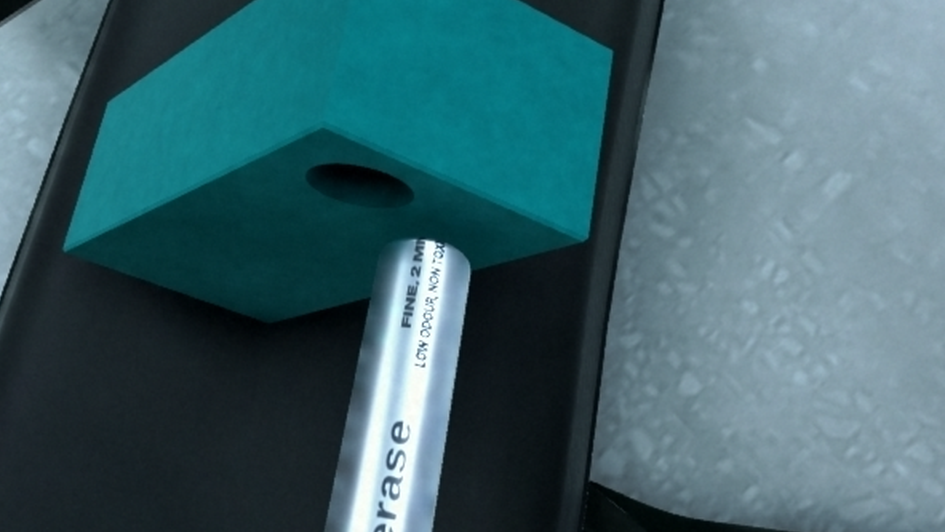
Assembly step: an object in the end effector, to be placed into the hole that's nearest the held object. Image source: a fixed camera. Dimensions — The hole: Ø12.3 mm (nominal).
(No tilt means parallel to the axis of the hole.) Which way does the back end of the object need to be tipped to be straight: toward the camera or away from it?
The back end needs to be tipped away from the camera.
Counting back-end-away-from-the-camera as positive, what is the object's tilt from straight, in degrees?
-11 degrees
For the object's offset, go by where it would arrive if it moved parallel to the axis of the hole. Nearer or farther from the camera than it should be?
farther
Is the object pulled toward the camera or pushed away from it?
pushed
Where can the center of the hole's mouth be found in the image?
[359, 186]
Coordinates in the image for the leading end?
[425, 258]
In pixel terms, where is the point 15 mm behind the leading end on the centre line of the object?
[404, 381]
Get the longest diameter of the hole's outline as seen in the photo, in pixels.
111 px
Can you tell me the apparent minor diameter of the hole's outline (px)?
39 px
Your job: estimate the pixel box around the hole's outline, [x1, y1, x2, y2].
[305, 163, 413, 208]
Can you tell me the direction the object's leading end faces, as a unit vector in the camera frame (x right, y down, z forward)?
[0.16, -0.80, 0.57]
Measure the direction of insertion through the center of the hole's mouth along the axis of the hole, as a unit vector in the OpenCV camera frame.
[0.18, -0.90, 0.40]
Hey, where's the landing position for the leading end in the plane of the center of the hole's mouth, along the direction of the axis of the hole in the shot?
[434, 210]
